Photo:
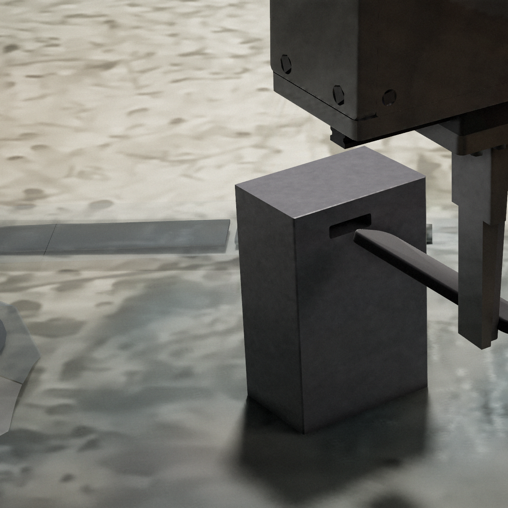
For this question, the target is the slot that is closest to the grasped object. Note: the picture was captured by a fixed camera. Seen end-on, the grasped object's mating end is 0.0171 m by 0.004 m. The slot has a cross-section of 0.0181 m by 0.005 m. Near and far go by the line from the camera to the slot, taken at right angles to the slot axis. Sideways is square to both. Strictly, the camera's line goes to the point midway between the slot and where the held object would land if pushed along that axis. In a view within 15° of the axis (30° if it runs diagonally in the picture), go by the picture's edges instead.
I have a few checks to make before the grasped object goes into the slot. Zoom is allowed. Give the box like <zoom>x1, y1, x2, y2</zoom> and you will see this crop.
<zoom>260, 150, 470, 360</zoom>
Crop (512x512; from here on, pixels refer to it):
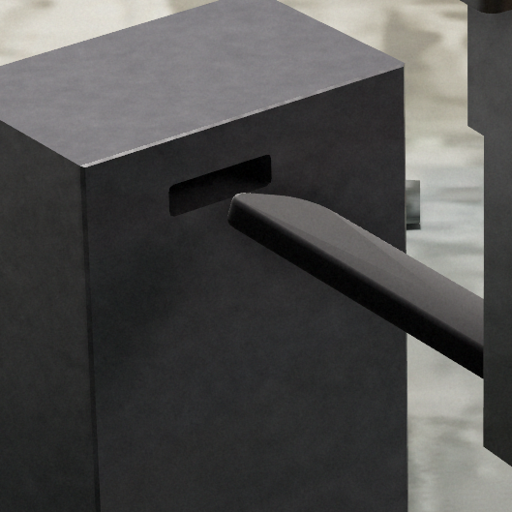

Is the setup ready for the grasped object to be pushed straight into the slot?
Not yet. Twist the grasped object 19.6° counterclockwise, as seen from its back end. Then slide it straight in.

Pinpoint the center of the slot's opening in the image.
(220,185)

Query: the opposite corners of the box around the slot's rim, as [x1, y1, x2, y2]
[168, 153, 271, 217]

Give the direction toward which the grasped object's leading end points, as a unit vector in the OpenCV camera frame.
[-0.52, -0.35, 0.78]

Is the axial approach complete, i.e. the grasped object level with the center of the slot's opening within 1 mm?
no

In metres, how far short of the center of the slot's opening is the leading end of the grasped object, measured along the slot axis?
0.010 m

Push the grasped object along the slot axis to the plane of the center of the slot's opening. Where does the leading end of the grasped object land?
(220,183)

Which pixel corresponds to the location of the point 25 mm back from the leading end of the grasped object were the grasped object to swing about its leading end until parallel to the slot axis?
(368,265)
